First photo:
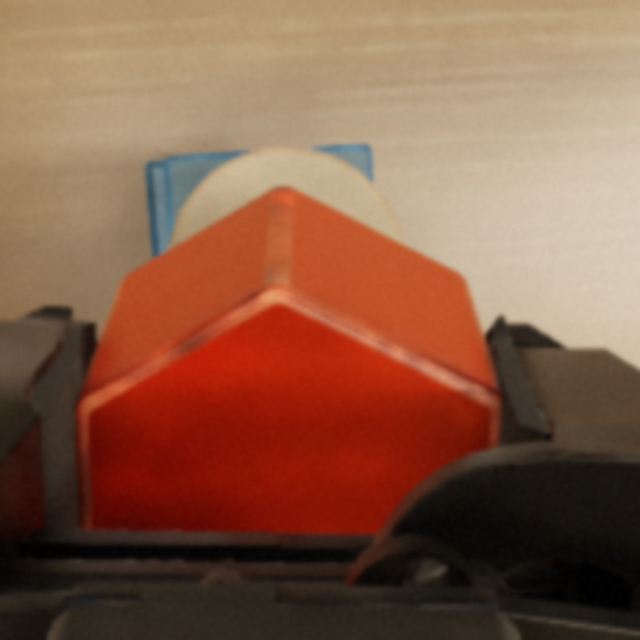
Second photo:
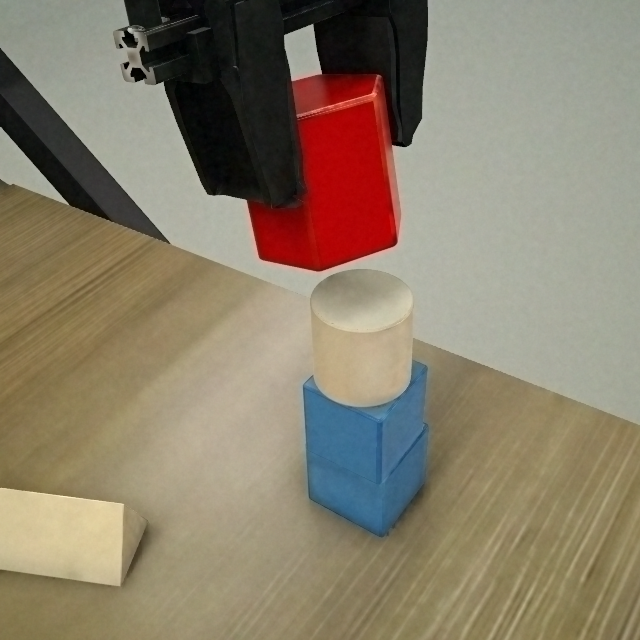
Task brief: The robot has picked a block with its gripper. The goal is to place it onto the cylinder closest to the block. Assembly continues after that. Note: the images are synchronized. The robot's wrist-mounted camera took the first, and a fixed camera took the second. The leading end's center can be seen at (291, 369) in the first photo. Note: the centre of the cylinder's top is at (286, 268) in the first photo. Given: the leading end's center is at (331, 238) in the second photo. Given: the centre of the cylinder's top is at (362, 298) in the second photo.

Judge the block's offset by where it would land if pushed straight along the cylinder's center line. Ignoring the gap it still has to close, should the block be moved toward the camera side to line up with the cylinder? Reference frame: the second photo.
Yes

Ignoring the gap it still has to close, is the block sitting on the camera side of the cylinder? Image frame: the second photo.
No

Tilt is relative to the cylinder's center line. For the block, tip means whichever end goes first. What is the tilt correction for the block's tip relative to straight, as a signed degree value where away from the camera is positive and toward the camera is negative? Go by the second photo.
+11°

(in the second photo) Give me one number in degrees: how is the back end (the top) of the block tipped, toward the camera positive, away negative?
-11°

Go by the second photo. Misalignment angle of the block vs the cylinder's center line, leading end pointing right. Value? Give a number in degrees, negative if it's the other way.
8
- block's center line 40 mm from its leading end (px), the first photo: (283, 516)
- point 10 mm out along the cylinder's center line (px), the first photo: (290, 273)
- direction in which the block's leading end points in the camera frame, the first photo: [0.03, -0.37, 0.93]
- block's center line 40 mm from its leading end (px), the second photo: (306, 93)
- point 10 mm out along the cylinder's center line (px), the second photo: (362, 268)
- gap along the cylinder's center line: 16 mm
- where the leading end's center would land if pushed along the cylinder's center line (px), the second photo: (332, 284)
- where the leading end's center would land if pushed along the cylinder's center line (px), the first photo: (285, 354)

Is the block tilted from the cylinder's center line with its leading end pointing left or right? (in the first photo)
right

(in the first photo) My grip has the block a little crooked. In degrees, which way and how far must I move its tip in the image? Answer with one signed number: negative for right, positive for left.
4°
